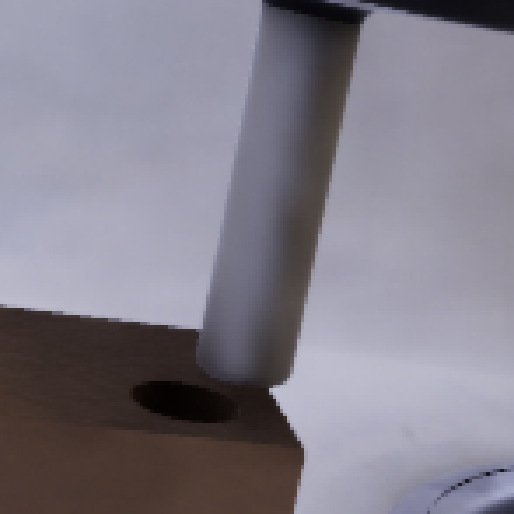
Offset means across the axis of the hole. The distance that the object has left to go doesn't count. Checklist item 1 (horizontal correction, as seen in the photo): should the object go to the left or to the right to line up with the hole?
Left
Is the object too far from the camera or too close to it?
Too far from the camera, by 1.7 mm.
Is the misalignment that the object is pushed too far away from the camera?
Yes
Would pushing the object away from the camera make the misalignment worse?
Yes
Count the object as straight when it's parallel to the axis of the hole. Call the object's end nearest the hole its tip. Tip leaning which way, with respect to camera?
Toward the camera.
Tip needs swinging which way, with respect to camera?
Away from the camera.
